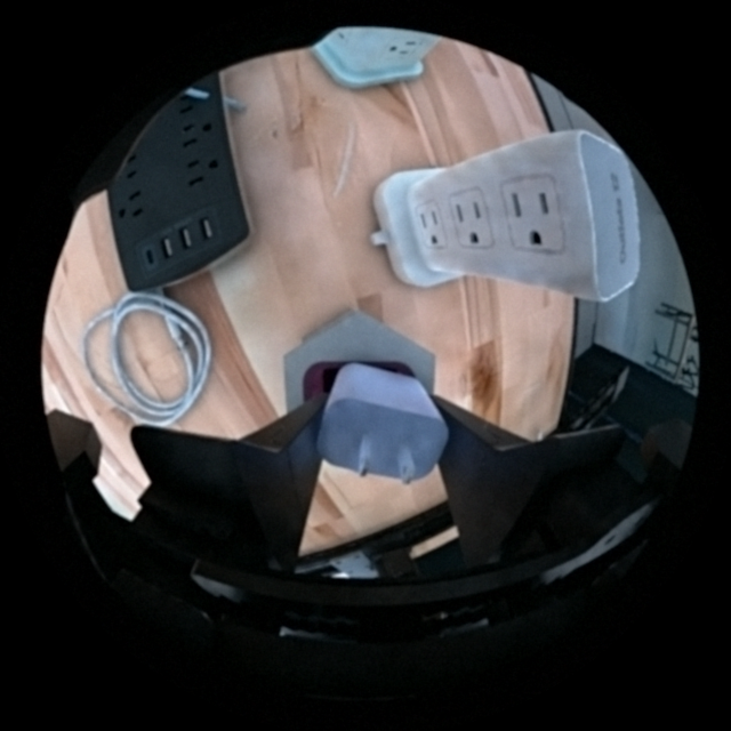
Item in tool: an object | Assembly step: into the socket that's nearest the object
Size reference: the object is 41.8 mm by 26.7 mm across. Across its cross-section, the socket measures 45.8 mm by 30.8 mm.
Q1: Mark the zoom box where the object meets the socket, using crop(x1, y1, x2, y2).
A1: crop(250, 260, 460, 470)
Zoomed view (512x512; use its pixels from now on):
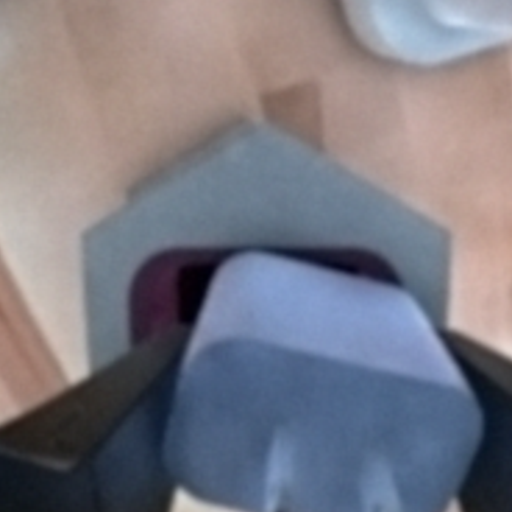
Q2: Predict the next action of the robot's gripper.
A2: Swing the object's rear end 7 degrees up in the image, pivoting on its leading end. Turn it 15 degrees counterclockwise, as seen from its rear end. Move the object 8.8 mm left and 1.9 mm down in the image. Then slide it straight in.
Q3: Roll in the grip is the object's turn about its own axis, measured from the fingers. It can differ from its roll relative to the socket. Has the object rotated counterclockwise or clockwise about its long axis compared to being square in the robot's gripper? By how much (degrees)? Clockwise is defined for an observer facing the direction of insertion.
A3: clockwise, 13 degrees
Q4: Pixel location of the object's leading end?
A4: (310, 333)
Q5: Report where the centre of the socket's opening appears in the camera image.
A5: (265, 340)
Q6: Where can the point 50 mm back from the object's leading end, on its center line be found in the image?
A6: (328, 481)
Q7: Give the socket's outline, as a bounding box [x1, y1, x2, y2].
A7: [152, 263, 380, 412]
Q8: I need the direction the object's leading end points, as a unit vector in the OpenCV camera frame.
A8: [0.00, -0.25, 0.97]
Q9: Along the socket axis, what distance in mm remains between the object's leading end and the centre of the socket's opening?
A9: 2.1 mm
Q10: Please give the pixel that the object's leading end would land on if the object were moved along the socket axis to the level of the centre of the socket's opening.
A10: (310, 331)
